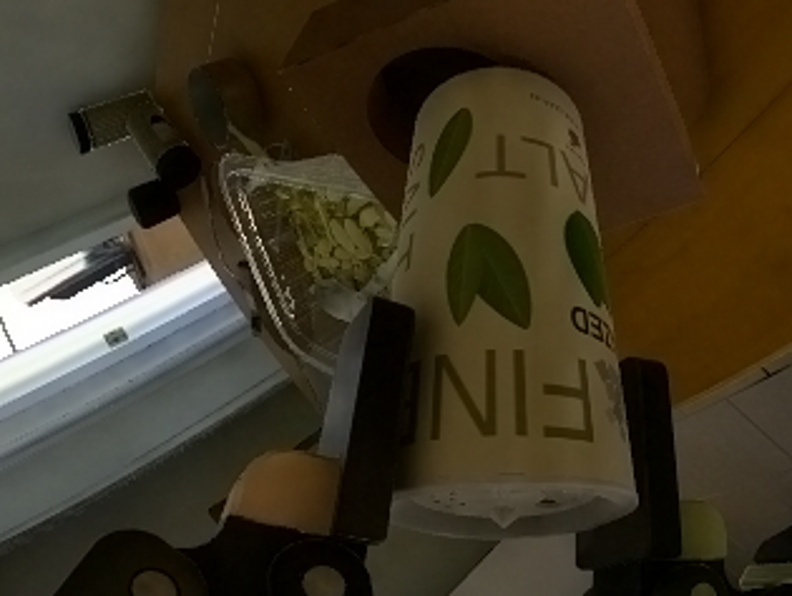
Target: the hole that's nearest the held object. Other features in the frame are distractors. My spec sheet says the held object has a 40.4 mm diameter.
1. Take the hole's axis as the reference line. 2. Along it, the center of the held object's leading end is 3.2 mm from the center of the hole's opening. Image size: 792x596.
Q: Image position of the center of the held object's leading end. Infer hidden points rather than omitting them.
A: (498, 130)
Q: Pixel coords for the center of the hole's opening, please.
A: (447, 117)
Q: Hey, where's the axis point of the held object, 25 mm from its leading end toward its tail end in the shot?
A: (499, 206)
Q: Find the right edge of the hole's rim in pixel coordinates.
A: (530, 127)
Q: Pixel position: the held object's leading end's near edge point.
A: (508, 63)
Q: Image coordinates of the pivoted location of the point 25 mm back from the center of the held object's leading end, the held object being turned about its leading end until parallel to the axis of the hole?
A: (493, 204)
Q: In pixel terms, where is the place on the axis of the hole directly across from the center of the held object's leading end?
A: (446, 125)
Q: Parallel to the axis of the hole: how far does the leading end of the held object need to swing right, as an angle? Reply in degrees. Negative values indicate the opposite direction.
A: 3
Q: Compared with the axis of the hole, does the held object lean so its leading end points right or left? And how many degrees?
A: 3° left
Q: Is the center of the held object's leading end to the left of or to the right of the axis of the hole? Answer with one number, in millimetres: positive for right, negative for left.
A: 12.8
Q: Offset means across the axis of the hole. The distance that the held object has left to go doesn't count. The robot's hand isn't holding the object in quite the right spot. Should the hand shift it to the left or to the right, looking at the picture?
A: It should shift it to the left.
